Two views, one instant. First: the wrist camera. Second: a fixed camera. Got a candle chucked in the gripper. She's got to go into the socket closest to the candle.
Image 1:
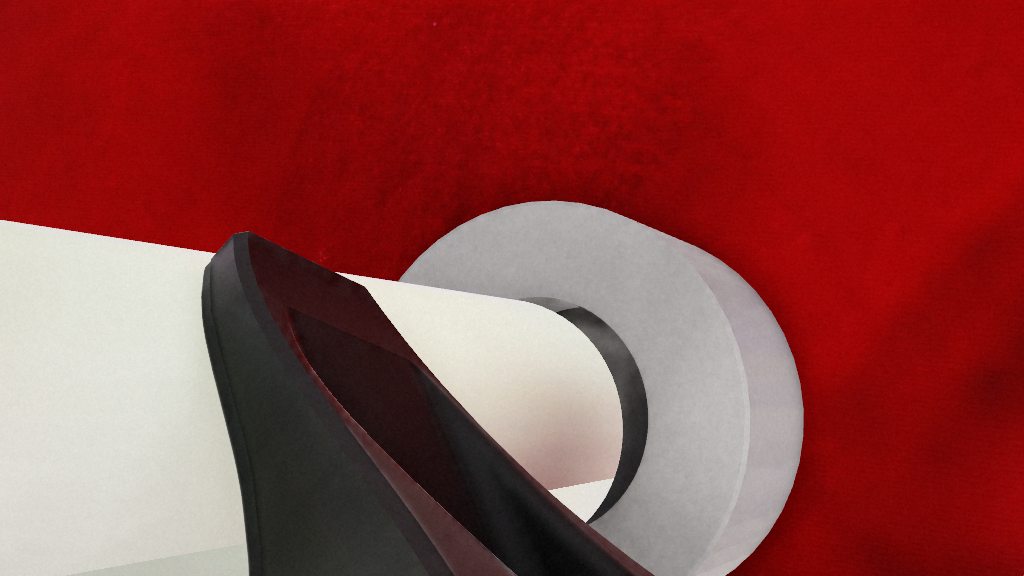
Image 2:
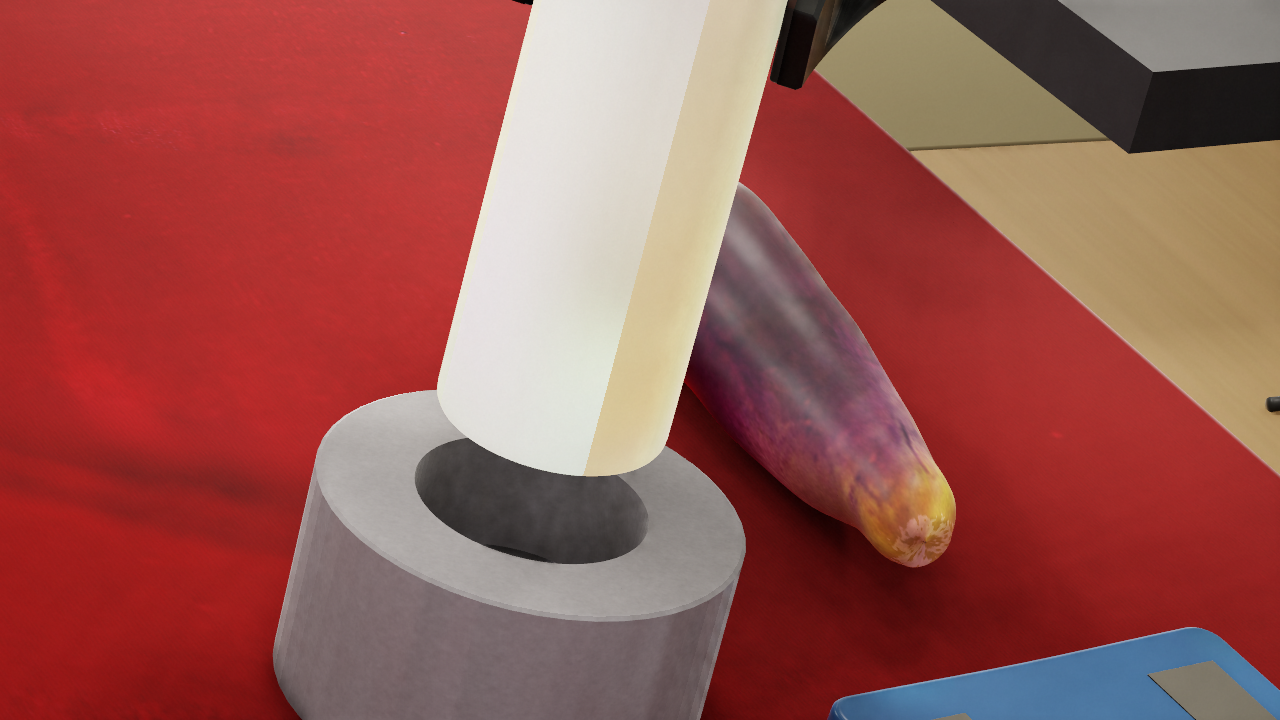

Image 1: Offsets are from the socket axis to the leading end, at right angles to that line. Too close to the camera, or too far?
Too close.

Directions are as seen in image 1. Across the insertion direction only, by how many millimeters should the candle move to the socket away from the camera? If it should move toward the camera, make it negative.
+2.4 mm

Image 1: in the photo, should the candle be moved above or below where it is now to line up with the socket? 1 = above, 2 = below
1
